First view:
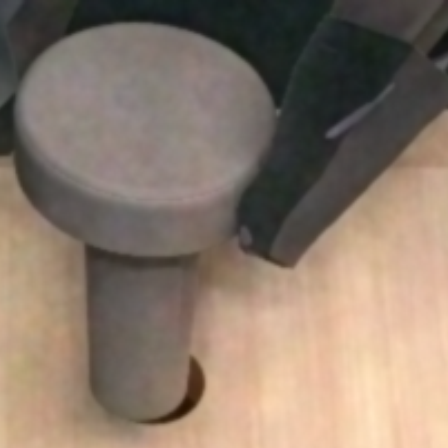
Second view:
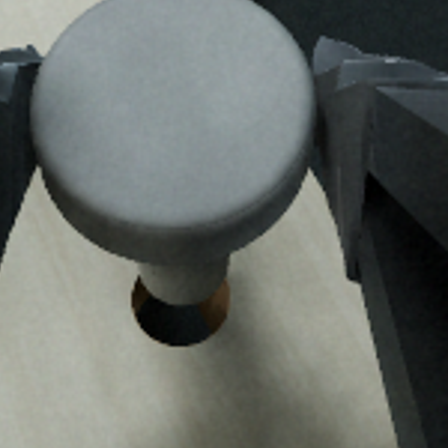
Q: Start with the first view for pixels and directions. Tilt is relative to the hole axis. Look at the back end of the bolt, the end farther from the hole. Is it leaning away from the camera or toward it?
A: Away
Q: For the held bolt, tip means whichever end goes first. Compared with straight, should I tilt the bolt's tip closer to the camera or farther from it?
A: Farther from the camera.
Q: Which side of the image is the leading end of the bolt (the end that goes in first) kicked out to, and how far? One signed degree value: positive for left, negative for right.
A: 4°
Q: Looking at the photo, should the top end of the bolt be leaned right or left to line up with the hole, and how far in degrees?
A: Left, 4°
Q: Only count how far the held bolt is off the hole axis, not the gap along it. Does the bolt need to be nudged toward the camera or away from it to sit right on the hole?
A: Away from it
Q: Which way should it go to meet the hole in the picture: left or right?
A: Right
